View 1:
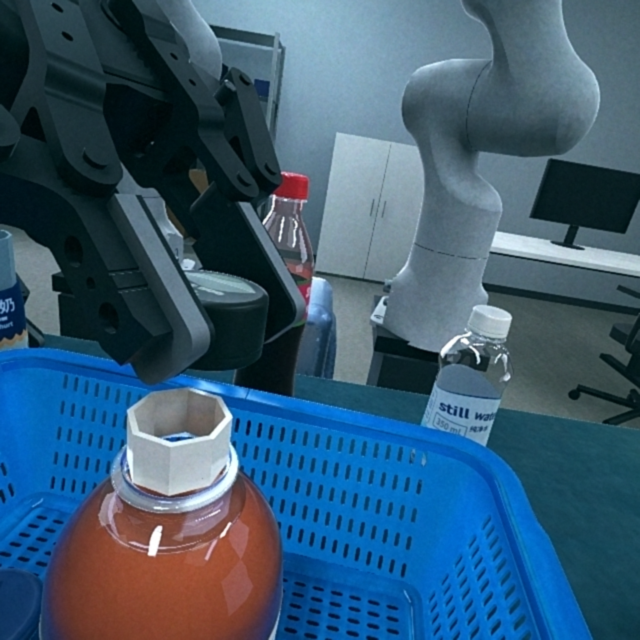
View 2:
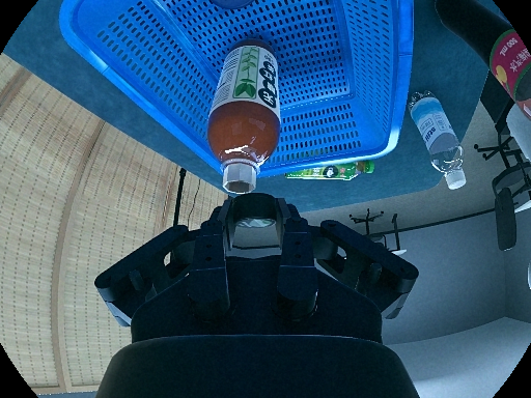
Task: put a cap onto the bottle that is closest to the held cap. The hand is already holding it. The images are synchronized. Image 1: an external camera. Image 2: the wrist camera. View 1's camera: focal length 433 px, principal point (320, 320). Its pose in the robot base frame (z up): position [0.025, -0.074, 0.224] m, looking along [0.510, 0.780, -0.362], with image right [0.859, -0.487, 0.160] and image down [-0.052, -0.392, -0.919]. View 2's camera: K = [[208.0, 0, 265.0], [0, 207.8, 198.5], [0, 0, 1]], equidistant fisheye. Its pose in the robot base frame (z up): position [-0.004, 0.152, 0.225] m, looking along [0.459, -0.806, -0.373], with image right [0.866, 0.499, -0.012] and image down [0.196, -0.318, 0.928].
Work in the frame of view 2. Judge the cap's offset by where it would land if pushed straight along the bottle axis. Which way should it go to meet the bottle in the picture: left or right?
Left

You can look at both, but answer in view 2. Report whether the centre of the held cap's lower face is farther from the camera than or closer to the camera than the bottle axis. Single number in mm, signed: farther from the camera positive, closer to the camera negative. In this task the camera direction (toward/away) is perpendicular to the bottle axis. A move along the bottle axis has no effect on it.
-6.7

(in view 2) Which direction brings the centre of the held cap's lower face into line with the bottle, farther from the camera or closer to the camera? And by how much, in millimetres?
6.7 mm farther

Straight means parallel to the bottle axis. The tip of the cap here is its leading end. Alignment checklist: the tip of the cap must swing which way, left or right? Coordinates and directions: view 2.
right

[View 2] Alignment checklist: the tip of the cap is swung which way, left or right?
left

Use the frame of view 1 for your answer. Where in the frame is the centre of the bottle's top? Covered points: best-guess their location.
(181, 413)

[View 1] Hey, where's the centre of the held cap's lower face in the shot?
(204, 345)

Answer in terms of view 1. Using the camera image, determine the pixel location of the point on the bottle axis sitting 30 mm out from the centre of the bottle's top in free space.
(187, 301)

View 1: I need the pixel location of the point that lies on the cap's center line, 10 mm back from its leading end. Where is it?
(208, 310)

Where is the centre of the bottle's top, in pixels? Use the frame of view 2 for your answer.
(239, 187)

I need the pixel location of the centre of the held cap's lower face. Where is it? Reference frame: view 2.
(254, 200)

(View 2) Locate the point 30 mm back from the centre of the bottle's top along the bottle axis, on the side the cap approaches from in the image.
(236, 225)

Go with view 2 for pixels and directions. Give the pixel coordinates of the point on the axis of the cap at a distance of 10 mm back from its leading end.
(254, 214)

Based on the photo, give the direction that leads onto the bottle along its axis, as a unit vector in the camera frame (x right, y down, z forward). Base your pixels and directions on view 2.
[0.01, -0.93, 0.37]

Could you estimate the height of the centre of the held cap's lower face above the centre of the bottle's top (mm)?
12.9

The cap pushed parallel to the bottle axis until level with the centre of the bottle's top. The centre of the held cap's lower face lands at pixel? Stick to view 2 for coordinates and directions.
(254, 184)

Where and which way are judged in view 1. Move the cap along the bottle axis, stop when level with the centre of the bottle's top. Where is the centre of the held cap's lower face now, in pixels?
(201, 387)

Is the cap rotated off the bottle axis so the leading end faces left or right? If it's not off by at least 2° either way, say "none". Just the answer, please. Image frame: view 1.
left

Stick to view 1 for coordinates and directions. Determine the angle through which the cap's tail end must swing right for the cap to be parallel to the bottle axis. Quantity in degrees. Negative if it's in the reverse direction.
-3
